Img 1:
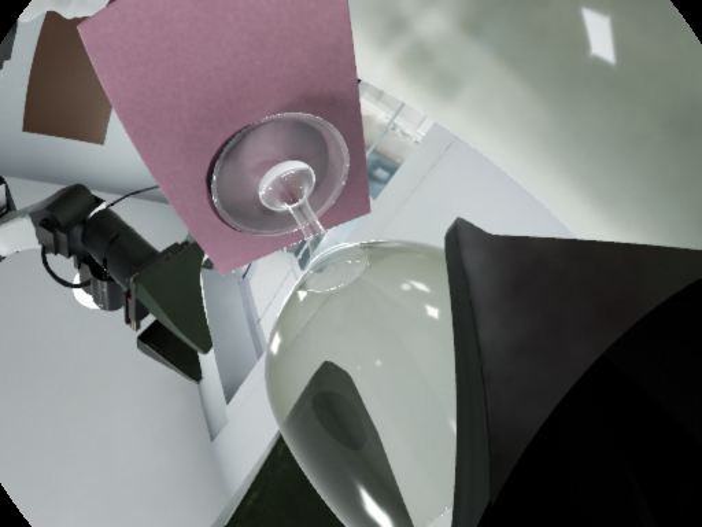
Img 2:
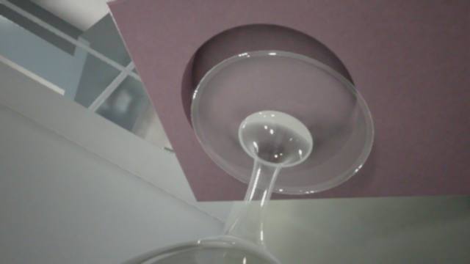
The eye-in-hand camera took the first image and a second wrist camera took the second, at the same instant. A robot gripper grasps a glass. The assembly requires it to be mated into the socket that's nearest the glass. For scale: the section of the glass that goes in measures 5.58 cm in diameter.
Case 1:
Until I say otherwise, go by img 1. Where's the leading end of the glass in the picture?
(283, 179)
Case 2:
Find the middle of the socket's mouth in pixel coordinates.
(274, 182)
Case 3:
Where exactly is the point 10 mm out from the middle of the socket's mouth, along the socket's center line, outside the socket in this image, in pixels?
(279, 195)
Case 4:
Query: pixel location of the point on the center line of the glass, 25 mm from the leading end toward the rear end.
(306, 219)
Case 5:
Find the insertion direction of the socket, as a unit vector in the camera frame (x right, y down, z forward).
[-0.41, -0.71, 0.58]
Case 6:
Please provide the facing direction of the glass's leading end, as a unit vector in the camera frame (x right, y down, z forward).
[-0.46, -0.72, 0.52]
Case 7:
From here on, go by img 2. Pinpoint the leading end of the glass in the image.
(278, 129)
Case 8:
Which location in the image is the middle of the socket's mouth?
(265, 108)
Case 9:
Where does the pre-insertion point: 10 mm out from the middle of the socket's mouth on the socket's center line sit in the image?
(259, 126)
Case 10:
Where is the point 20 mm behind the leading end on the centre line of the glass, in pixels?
(264, 175)
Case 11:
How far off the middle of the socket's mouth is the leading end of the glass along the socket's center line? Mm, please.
7.0 mm
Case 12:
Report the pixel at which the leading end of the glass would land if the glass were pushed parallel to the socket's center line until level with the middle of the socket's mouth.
(281, 116)
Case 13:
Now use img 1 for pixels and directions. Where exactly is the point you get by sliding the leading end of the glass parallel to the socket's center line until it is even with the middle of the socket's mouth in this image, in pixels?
(279, 171)
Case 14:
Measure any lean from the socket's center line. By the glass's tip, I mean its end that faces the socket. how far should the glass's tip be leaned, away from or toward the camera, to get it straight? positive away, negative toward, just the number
+3°
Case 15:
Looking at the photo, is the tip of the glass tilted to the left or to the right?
To the left.
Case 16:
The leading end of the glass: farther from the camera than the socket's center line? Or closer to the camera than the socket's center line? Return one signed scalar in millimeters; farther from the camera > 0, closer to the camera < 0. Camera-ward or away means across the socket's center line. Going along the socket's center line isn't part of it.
-4.2
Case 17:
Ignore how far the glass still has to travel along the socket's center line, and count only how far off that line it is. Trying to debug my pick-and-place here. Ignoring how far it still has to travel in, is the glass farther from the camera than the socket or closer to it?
Closer
